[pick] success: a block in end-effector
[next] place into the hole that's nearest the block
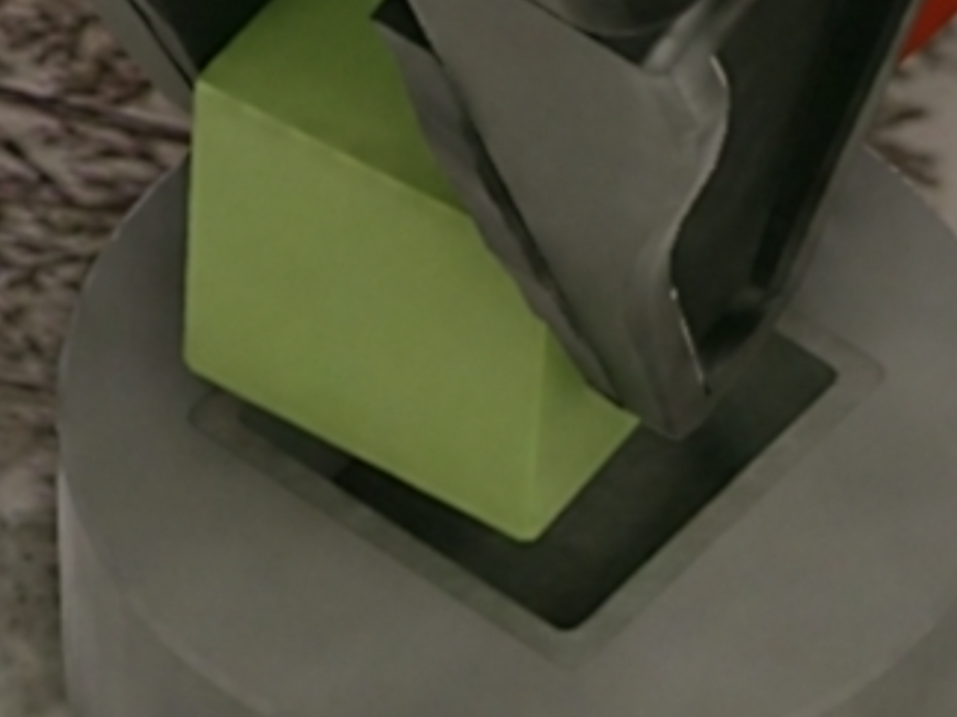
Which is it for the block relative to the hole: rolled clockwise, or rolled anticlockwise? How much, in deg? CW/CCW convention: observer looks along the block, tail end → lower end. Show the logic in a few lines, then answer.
Across its lower end, its midline runs from (294, 246) to (644, 424)
Matched to the hole, that would run from (308, 233) to (630, 438)
So it's rolled about 6° anticlockwise
=> anticlockwise, 6°
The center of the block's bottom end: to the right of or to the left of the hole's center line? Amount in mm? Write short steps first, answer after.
Lower end at (468, 335), hole at (537, 394)
Gap along the axis ≈ 1.6 mm
Pushed straight in, it lands at (467, 351)
Its miss has a component of 70.3 px to the left
Scale that way ≈ 16.73 px/mm
Offset = 70.3 / 16.73 = 4.2 mm
=> left, 4.2 mm
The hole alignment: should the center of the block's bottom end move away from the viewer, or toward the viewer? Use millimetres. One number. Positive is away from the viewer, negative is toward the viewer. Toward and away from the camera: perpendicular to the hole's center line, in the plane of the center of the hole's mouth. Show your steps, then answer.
Lower end at (468, 335), hole at (537, 394)
Gap along the axis ≈ 1.6 mm
Pushed straight in, it lands at (467, 351)
Its miss has a component of 41.5 px away from the viewer
Scale that way ≈ 12.86 px/mm
Offset = 41.5 / 12.86 = 3.2 mm
=> -3.2
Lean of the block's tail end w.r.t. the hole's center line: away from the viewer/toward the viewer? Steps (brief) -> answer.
If it were straight, the block would be seen about 40° from end-on
It's seen about 43° from end-on
Its tail end leans 43 - 40 = 3° away from the viewer, so its lower end points toward the viewer
=> away
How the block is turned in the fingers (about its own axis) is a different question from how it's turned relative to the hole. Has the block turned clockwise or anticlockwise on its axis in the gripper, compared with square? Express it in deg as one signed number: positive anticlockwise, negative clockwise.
7
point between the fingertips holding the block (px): (569, 82)
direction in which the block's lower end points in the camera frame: [-0.04, 0.66, 0.75]
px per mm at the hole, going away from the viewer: 12.9
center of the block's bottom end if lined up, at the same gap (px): (537, 377)
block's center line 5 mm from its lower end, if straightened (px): (468, 280)
